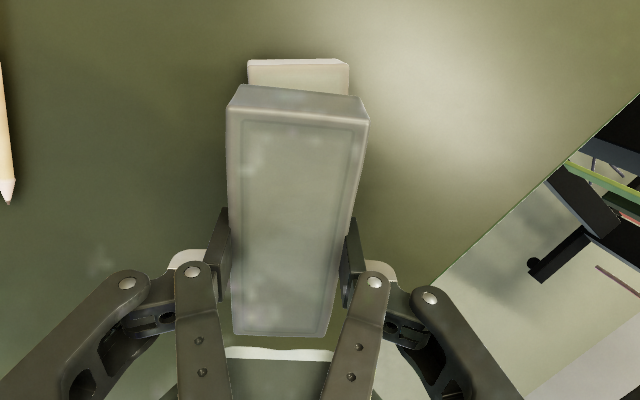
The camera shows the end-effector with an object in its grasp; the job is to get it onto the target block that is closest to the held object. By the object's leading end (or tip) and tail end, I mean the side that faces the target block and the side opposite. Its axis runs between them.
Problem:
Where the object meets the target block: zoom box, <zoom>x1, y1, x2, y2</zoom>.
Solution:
<zoom>90, 0, 470, 380</zoom>
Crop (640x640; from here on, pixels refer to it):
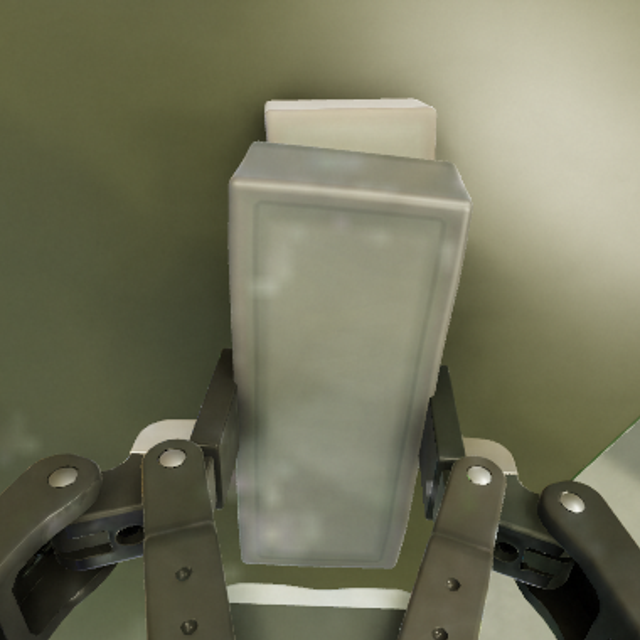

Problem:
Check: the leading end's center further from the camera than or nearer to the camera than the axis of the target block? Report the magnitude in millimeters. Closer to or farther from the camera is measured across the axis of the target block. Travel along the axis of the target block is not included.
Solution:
4 mm further

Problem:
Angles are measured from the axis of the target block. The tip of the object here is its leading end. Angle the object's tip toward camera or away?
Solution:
away

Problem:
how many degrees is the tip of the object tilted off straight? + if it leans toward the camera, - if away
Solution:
+5°

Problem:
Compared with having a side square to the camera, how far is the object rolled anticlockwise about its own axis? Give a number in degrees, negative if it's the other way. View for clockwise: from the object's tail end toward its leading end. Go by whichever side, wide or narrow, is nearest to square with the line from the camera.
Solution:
-2

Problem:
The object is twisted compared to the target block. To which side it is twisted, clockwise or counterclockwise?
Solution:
Clockwise

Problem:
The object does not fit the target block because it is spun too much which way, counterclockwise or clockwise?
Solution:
clockwise

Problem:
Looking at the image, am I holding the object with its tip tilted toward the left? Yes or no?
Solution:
No

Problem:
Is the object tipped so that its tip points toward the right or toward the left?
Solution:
Its tip points toward the right.
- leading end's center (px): [336, 358]
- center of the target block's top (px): [358, 310]
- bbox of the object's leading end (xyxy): [251, 137, 456, 500]
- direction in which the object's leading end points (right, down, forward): [-0.04, -0.56, 0.83]
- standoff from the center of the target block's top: 19 mm
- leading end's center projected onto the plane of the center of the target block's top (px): [330, 329]
